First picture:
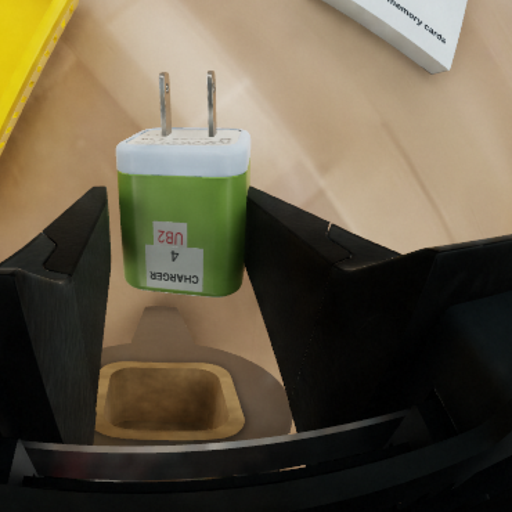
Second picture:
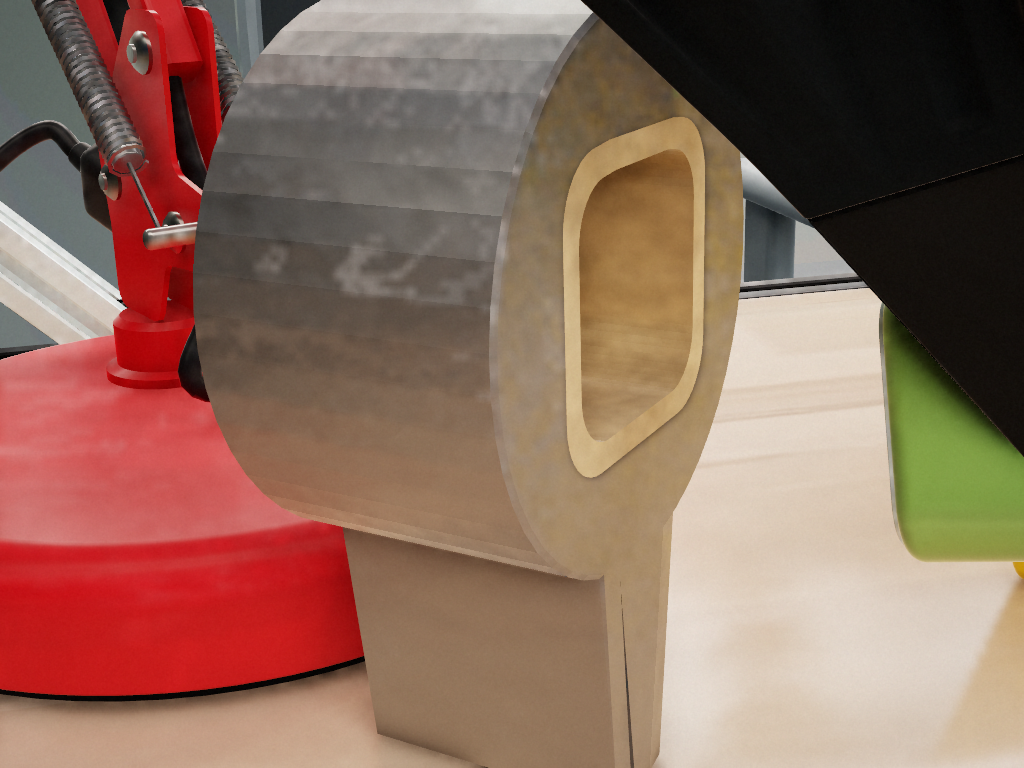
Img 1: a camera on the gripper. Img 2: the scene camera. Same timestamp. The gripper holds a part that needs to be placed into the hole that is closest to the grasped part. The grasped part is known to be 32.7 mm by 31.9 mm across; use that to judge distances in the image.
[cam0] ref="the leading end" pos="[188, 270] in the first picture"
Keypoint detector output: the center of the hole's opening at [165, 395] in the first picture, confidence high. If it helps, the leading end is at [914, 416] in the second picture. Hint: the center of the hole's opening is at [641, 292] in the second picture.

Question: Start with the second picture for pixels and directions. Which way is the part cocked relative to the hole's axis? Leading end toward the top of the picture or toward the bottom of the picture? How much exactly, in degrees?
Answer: Down, 12°

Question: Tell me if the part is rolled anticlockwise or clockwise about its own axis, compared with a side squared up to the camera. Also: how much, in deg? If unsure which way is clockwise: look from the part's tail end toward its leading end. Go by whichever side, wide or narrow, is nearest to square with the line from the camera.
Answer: Anticlockwise, 2°

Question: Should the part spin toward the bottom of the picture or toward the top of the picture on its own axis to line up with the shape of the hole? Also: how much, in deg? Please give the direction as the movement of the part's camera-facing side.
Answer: Down, 16°

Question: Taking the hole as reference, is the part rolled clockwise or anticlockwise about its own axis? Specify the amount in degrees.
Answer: Clockwise, 16°

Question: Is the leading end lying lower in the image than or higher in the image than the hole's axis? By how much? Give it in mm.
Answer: Lower, 11 mm

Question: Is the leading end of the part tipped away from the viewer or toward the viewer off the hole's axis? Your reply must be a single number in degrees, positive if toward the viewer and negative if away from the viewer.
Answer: 0

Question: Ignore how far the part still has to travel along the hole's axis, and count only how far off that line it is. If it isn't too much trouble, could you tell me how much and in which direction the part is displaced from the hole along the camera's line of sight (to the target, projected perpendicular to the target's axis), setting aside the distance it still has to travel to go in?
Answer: 2 mm toward the camera
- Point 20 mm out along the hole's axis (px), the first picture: [169, 337]
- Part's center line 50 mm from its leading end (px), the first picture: [185, 95]
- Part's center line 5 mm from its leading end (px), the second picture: [958, 414]
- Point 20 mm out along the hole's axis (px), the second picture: [789, 308]
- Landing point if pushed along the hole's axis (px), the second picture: [625, 375]
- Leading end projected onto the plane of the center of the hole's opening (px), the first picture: [180, 379]

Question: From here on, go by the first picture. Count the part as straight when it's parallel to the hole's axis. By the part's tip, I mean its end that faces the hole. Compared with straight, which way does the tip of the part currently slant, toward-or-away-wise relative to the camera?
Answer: Away from the camera

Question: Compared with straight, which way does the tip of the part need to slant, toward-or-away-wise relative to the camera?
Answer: Toward the camera

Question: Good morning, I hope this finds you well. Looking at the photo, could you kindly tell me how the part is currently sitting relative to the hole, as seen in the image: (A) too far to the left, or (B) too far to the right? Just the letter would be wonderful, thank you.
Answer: B

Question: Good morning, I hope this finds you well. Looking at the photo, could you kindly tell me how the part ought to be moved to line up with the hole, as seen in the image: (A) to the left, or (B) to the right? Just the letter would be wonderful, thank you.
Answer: A
